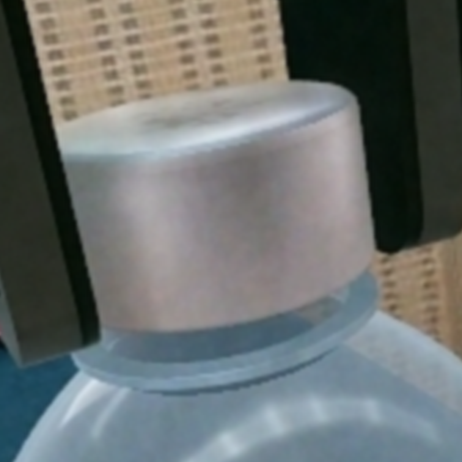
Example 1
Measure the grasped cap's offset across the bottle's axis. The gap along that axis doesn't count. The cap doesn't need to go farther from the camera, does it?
Yes, it does.
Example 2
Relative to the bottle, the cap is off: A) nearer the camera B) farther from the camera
A
